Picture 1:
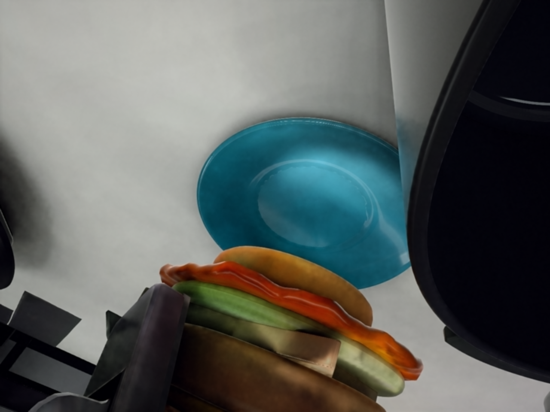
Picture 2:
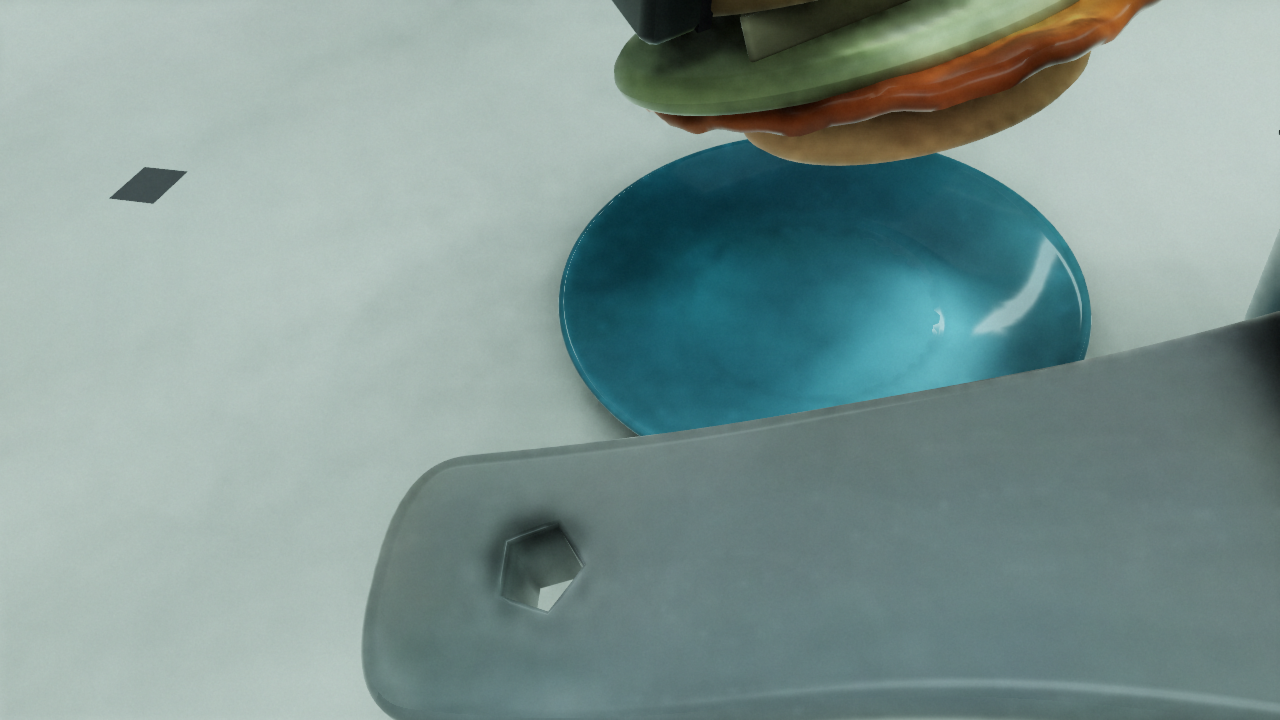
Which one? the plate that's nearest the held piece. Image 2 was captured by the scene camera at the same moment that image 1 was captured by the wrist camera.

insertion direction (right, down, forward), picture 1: [0.22, -0.67, 0.71]
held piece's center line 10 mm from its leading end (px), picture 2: (899, 33)
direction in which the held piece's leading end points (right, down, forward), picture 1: [0.35, -0.81, 0.48]
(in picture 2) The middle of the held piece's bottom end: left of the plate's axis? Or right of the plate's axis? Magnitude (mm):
right, 13.3 mm
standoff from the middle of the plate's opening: 39.4 mm
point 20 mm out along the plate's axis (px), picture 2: (814, 190)
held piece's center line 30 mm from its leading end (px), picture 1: (259, 379)
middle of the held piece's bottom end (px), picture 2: (907, 97)
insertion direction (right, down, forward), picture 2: [0.09, 0.68, 0.73]
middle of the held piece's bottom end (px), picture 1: (293, 283)
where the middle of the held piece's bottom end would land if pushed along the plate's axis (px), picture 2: (878, 284)
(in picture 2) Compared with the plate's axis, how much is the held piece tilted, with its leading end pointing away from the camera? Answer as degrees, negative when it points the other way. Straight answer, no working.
-9
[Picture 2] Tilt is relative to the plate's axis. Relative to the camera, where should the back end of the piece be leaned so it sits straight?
Toward the camera
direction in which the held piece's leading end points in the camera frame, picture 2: [0.29, 0.79, 0.54]
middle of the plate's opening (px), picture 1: (308, 225)
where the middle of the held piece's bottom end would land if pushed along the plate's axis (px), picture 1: (311, 202)
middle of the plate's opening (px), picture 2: (808, 275)
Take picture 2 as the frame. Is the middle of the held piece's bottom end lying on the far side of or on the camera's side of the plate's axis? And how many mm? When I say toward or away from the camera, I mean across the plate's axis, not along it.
camera's side, 1.0 mm
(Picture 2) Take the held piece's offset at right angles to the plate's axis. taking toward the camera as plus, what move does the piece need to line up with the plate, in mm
-1.0 mm
